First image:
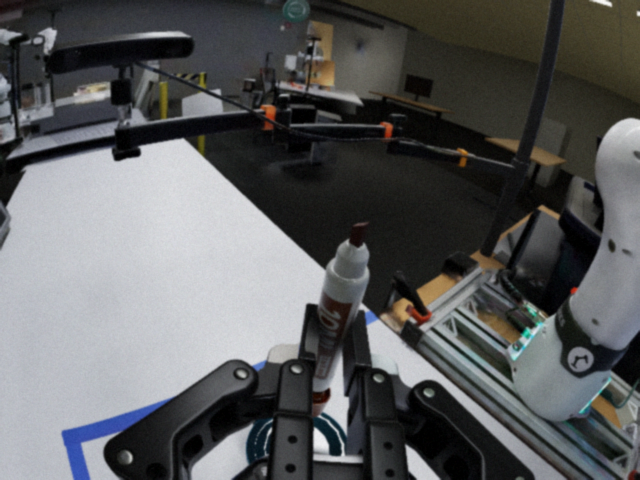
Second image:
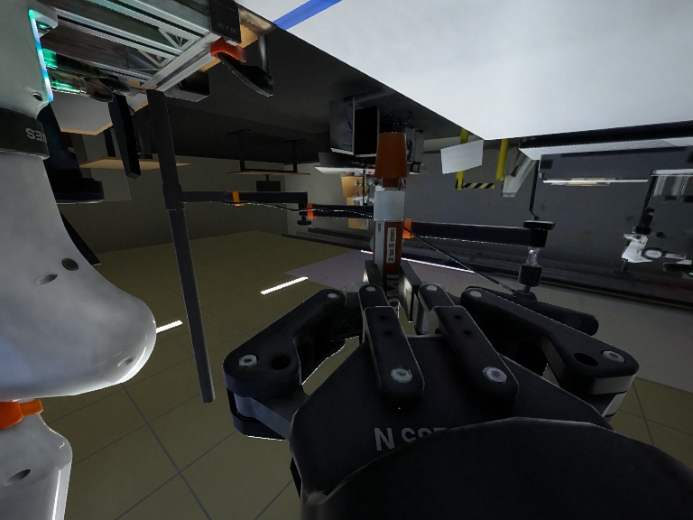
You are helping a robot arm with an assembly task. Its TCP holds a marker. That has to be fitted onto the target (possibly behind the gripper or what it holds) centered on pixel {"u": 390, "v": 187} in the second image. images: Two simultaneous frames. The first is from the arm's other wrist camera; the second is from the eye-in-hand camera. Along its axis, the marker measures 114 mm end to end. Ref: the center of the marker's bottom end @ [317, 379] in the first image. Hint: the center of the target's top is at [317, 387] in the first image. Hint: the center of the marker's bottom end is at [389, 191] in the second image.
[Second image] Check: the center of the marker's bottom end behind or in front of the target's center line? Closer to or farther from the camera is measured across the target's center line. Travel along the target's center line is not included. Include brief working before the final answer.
The second image: leading end at [389, 191], target at [390, 187]
The first image: leading end at [317, 379], target at [317, 387]
Let g be the gap along the axis, d the offset away from the second image's camera, and s the offset to the right in the second image
s ≈ -0.3 mm
In the second image it looks 2.3 mm out along the axis: 1.0 g - 0.01 d = 2.3
In the first image it looks 5.2 mm out along the axis: 0.52 g + 0.81 d - 0.27 s = 5.2
Solving: g = 2.3 mm, d = 4.8 mm
=> behind

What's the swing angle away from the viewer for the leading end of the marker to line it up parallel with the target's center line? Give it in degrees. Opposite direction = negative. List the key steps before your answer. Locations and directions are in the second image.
Leading end at [389, 191]
50 mm back along its center line: [386, 274]
If it were straight, that would be at [386, 272]
The difference has a component of 2.2 px toward the viewer
At about 0.49 px/mm, that's 2.2 / 0.49 = 4.5 mm
Its tail end leans asin(4.5 / 50) = 5° that way, so its leading end points away from the viewer
=> -5

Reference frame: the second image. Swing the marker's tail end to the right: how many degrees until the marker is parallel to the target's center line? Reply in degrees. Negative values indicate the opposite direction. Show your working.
Leading end at [389, 191]
50 mm back along its center line: [386, 274]
If it were straight, that would be at [386, 272]
The difference has a component of 0.3 px to the left
At about 1.6 px/mm, that's 0.3 / 1.6 = 0.2 mm
Its tail end leans asin(0.2 / 50) = 0° that way
=> 0
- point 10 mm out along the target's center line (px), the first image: [319, 379]
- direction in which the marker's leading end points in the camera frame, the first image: [-0.14, 0.79, 0.60]
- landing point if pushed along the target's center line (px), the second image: [389, 187]
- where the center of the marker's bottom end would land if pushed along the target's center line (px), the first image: [316, 380]

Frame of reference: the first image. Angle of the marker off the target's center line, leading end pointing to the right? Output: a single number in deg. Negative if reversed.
-2

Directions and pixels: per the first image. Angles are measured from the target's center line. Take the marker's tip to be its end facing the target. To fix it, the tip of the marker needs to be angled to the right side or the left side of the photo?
It needs to be angled to the right side.
